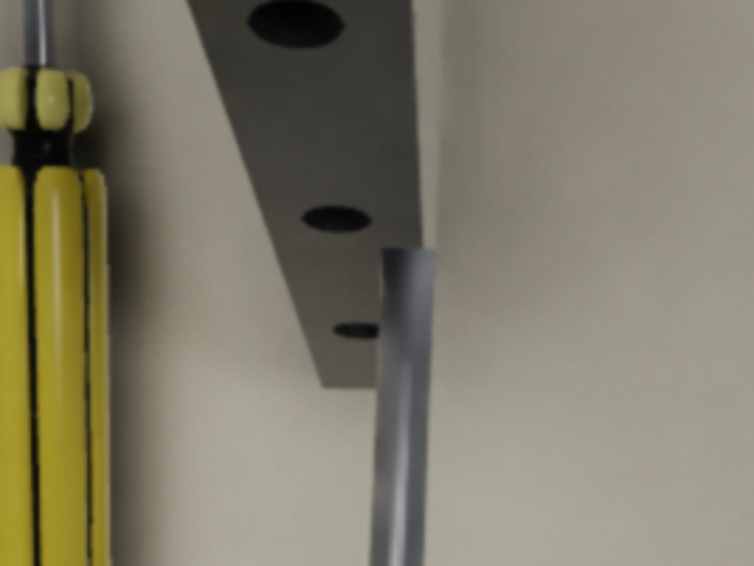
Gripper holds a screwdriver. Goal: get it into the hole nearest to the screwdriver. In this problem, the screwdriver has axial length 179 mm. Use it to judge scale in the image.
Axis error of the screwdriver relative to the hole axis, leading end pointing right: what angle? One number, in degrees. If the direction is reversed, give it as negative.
0
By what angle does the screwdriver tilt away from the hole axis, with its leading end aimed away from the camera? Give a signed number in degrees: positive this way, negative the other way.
1
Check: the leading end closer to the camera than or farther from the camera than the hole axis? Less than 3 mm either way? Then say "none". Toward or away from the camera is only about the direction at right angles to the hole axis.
none
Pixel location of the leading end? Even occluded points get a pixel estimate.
(408, 250)
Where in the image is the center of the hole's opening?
(336, 219)
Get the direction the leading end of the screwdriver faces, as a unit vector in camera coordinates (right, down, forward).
[0.04, -0.99, 0.16]
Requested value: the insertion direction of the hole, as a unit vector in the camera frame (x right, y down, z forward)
[0.05, -0.99, 0.14]
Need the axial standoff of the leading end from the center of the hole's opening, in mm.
3
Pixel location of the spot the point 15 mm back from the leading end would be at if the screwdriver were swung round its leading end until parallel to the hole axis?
(401, 404)
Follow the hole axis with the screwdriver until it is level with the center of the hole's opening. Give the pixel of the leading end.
(409, 220)
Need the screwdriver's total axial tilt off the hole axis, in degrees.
1
